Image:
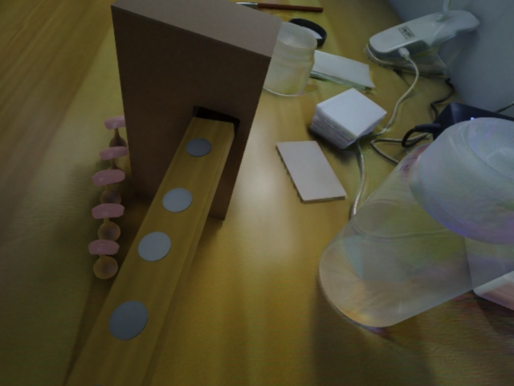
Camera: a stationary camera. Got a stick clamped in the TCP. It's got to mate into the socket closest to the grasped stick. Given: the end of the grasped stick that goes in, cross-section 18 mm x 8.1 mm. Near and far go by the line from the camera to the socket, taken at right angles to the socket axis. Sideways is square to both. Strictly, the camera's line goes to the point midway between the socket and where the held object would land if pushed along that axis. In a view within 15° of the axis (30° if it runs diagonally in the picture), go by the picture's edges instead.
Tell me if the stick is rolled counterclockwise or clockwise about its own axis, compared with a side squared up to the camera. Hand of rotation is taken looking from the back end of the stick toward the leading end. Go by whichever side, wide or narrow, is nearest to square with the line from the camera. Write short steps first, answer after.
Across its leading end, its midline runs from (193, 123) to (234, 129)
Square to the camera, that would run from (193, 117) to (233, 134)
So it's rolled about 21° counterclockwise
=> Counterclockwise
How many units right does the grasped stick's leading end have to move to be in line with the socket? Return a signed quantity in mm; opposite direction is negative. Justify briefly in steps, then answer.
Leading end at (213, 126), socket at (215, 121)
Gap along the axis ≈ 5.2 mm
Pushed straight in, it lands at (217, 118)
Its miss has a component of 0.4 px right
Scale that way ≈ 2.33 px/mm
Offset = 0.4 / 2.33 = 0.2 mm
=> -0.2
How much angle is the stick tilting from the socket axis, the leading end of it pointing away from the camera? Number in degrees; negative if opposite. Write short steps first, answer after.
Leading end at (213, 126)
50 mm back along its center line: (173, 226)
If it were straight, that would be at (173, 221)
The difference has a component of 5.6 px away from the camera
At about 1.55 px/mm, that's 5.6 / 1.55 = 3.6 mm
Its back end leans asin(3.6 / 50) = 4° that way, so its leading end points towards the camera
=> -4
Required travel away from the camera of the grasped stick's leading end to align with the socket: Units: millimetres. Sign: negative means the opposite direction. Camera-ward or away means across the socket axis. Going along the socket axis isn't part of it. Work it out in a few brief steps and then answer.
Leading end at (213, 126), socket at (215, 121)
Gap along the axis ≈ 5.2 mm
Pushed straight in, it lands at (217, 118)
Its miss has a component of 3.1 px towards the camera
Scale that way ≈ 1.77 px/mm
Offset = 3.1 / 1.77 = 1.8 mm
=> 1.8
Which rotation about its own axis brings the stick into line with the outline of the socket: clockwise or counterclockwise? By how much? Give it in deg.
Clockwise, 12 degrees
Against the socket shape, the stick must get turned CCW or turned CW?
CW
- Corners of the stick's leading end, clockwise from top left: (192, 115), (234, 122), (234, 136), (194, 130)
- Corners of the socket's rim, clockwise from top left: (193, 104), (240, 118), (236, 137), (191, 124)
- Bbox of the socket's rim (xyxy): [191, 104, 240, 137]
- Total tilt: 4 degrees
